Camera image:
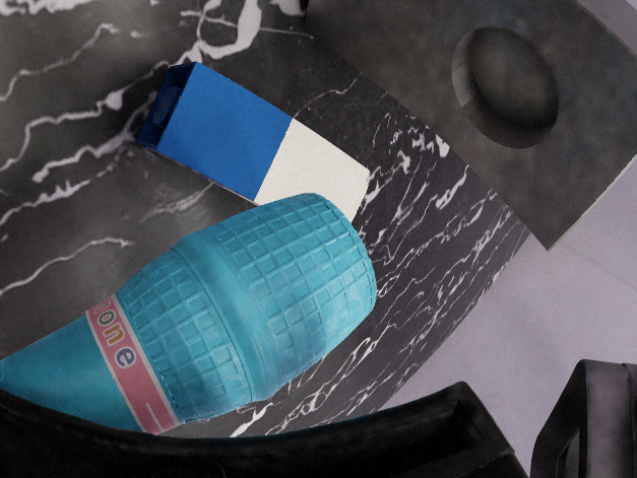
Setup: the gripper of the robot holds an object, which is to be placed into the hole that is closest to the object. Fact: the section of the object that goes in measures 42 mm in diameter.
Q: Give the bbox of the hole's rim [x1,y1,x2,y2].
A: [451, 25, 558, 148]
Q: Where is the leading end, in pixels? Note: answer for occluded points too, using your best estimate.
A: (341, 250)
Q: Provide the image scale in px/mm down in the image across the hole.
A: 3.0
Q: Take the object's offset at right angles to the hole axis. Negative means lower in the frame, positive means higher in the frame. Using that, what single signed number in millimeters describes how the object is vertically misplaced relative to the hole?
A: -3.1 mm
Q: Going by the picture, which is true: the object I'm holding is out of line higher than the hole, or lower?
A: lower
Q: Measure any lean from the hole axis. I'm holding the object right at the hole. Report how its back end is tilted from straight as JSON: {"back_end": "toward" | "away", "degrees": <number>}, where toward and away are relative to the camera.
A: {"back_end": "away", "degrees": 11}
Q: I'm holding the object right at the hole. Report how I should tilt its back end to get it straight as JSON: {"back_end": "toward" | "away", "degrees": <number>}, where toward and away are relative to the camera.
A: {"back_end": "toward", "degrees": 11}
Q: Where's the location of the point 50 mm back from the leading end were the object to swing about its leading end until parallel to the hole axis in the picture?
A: (199, 360)
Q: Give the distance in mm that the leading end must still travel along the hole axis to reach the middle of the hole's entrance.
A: 93.1 mm
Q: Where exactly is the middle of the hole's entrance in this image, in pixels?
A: (503, 88)
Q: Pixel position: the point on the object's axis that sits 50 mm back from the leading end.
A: (180, 341)
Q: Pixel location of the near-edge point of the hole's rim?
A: (538, 51)
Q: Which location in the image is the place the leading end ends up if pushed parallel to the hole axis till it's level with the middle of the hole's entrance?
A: (486, 118)
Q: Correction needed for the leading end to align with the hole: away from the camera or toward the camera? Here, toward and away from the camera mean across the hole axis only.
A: toward
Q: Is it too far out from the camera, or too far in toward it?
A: Too far out from the camera, 14.7 mm.
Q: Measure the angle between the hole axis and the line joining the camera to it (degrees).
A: 31 deg
